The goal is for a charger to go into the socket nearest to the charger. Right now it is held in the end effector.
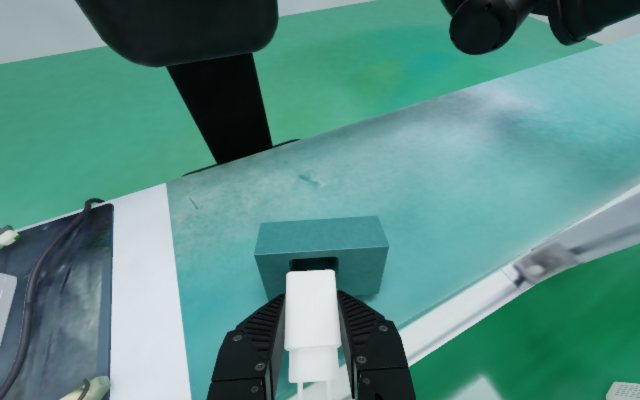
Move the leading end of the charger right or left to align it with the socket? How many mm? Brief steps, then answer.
Leading end at [310, 274], socket at [314, 268]
Gap along the axis ≈ 4.3 mm
Pushed straight in, it lands at [310, 270]
Its miss has a component of 3.8 px left
Scale that way ≈ 1.17 px/mm
Offset = 3.8 / 1.17 = 3.2 mm
=> 3.2 mm right
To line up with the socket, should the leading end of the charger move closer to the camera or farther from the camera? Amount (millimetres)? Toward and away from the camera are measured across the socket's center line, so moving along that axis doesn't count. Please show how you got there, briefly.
Leading end at [310, 274], socket at [314, 268]
Gap along the axis ≈ 4.3 mm
Pushed straight in, it lands at [310, 270]
Its miss has a component of 2.1 px farther from the camera
Scale that way ≈ 0.73 px/mm
Offset = 2.1 / 0.73 = 2.9 mm
=> 2.9 mm closer
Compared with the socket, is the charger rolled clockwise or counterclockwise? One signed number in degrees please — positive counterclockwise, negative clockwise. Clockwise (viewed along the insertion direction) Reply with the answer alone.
-1
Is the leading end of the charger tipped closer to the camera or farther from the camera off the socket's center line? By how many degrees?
18 degrees closer
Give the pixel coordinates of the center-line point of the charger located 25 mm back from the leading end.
[311, 307]
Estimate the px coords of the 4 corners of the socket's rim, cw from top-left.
[288, 259], [338, 256], [338, 276], [291, 279]
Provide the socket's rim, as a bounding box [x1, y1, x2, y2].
[288, 256, 338, 279]
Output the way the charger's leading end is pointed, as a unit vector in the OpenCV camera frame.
[-0.06, -0.81, 0.58]
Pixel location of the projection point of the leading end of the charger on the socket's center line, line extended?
[314, 272]
